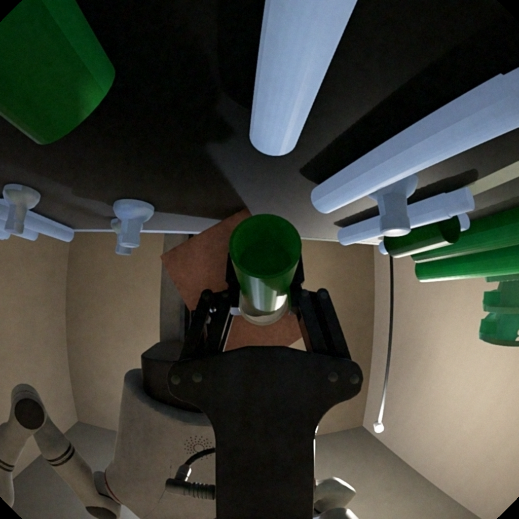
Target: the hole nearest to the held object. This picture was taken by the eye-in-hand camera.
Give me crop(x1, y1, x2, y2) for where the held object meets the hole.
crop(180, 190, 360, 370)
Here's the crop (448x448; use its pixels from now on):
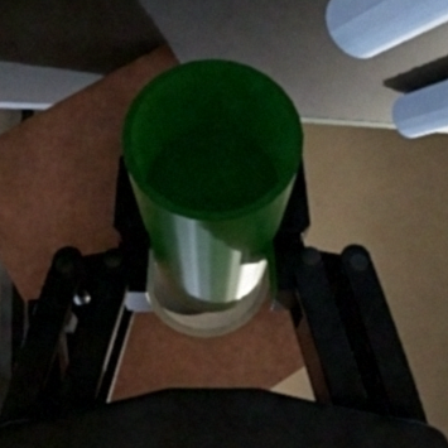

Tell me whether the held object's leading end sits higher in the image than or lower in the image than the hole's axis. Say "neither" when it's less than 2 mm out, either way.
Higher

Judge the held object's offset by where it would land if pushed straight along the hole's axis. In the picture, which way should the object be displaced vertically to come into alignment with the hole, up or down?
Down

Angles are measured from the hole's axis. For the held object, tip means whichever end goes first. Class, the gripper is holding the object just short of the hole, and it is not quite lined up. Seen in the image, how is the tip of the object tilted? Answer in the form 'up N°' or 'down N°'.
down 16.5°

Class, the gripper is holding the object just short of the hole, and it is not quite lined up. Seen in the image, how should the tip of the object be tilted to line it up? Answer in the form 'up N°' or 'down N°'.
up 16.5°

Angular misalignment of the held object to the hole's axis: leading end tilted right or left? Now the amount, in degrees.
Right, 9.3°

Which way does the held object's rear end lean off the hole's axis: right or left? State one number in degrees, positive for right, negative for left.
-9.3

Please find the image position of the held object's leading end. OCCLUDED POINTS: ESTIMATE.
[211, 260]

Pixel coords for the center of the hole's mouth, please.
[206, 271]

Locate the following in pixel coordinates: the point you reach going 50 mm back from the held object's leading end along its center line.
[212, 197]

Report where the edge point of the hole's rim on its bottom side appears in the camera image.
[206, 328]

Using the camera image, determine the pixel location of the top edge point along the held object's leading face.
[211, 211]

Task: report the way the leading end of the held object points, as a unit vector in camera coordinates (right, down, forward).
[0.02, 0.40, 0.92]

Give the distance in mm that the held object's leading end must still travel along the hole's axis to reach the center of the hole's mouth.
Hard to tell from nearly end-on: about 1 to 20 mm. A look from the side would settle it.

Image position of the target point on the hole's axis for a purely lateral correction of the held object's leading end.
[211, 273]

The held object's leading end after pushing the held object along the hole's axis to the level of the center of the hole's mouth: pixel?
[206, 260]
